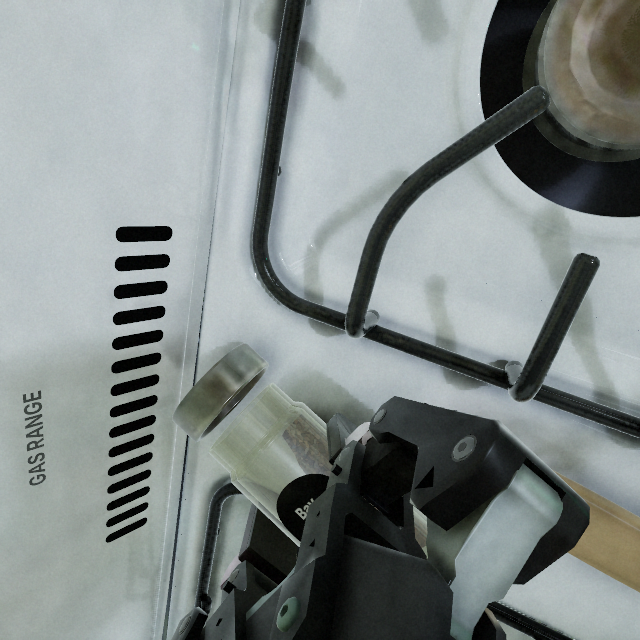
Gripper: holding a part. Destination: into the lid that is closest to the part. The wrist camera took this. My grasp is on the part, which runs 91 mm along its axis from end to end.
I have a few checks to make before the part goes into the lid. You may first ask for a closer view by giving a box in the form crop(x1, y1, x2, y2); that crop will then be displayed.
crop(160, 350, 360, 550)
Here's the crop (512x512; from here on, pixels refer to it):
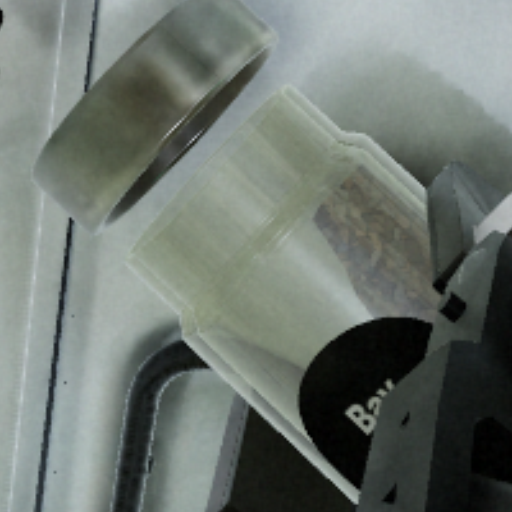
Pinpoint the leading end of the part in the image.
(208, 170)
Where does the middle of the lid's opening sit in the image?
(190, 135)
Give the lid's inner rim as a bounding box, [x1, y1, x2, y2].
[104, 47, 270, 225]
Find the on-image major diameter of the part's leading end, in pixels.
243 px
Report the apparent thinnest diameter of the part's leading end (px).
17 px
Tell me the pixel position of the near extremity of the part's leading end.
(201, 164)
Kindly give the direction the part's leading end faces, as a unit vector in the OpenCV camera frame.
[-0.75, -0.66, 0.09]
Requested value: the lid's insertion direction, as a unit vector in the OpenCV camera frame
[-0.75, -0.66, 0.07]
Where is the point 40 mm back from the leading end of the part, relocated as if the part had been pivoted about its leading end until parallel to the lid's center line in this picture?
(391, 339)
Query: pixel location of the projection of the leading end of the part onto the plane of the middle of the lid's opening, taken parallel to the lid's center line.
(180, 144)
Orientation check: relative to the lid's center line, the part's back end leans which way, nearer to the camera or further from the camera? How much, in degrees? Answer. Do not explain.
Nearer, 1 degree
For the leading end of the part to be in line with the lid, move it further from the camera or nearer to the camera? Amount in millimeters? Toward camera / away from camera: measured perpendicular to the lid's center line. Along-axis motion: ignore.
Hard to tell from this view: somewhere between 15 mm nearer and 6 mm further. I'd look again from closer, or from another side.
